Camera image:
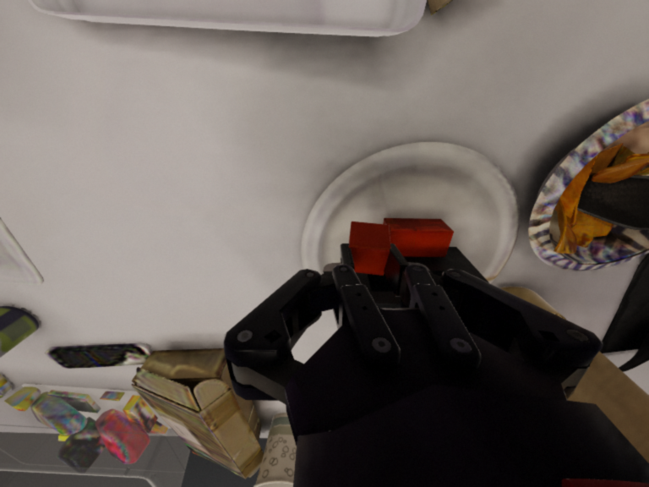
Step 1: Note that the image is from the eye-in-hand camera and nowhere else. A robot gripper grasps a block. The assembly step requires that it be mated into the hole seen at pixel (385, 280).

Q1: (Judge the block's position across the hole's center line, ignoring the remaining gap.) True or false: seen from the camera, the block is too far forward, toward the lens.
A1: True
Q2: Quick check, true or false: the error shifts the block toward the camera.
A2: True
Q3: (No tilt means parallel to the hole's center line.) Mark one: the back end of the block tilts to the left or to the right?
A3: right
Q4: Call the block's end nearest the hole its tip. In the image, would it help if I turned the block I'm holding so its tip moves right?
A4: Yes
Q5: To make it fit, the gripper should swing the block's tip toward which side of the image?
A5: Right
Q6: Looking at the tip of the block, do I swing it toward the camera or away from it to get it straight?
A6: Toward
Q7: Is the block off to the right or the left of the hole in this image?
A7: The left
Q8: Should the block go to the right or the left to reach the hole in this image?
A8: The right
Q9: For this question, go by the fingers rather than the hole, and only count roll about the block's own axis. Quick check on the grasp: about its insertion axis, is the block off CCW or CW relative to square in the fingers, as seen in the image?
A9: CW
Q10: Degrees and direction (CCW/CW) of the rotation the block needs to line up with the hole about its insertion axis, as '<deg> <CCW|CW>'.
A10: 7 CCW
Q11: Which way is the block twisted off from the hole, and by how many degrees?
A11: Clockwise, 7°
